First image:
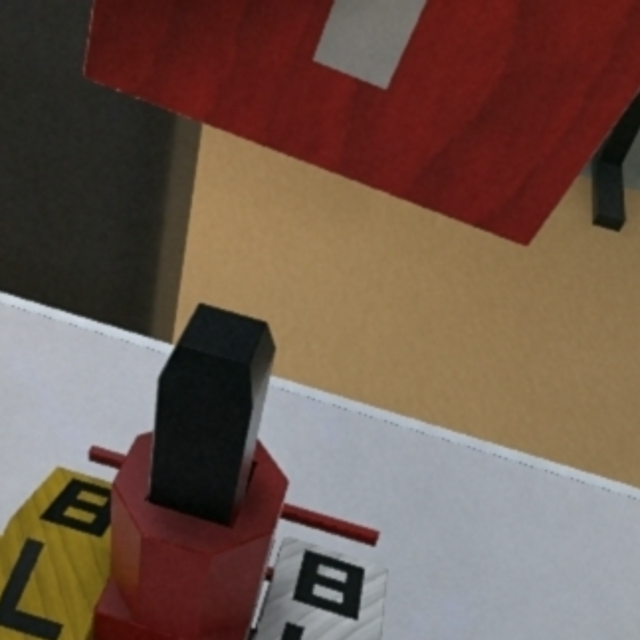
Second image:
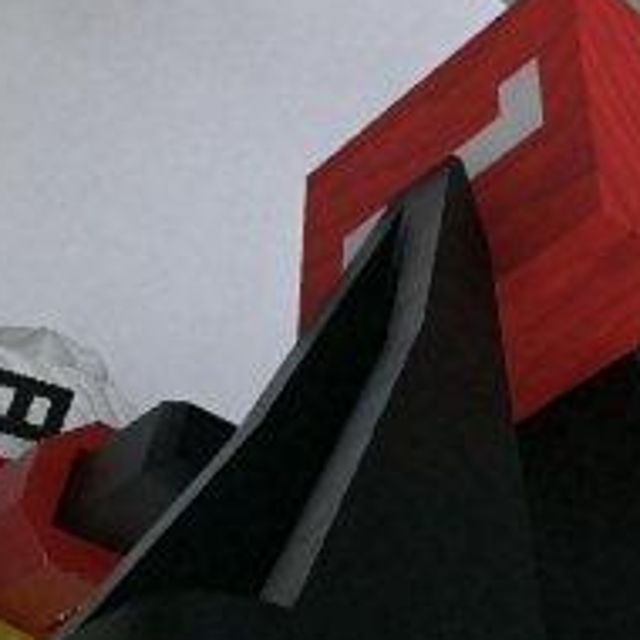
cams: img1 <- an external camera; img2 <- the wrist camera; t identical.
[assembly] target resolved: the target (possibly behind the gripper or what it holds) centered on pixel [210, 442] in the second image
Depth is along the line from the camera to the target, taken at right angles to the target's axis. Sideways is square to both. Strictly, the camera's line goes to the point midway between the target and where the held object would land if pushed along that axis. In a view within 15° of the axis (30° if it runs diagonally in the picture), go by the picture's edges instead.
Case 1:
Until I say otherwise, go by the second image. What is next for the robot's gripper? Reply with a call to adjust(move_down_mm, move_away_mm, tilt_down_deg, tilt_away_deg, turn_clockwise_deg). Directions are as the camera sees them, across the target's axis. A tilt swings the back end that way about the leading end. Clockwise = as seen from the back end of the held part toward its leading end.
adjust(2.7, -6.2, 3, -9, 10)
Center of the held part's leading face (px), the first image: [326, 110]
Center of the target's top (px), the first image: [223, 332]
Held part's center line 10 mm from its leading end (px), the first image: [368, 3]
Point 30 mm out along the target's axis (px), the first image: [261, 88]
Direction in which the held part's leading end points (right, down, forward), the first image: [-0.29, 0.59, 0.76]
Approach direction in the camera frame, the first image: [-0.15, 0.68, 0.72]
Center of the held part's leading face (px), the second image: [358, 324]
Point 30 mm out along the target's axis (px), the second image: [337, 363]
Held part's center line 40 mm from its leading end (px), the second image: [591, 154]
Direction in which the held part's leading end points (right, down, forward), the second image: [-0.72, 0.50, 0.48]
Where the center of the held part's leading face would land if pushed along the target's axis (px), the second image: [231, 406]
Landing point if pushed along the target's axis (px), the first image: [273, 355]
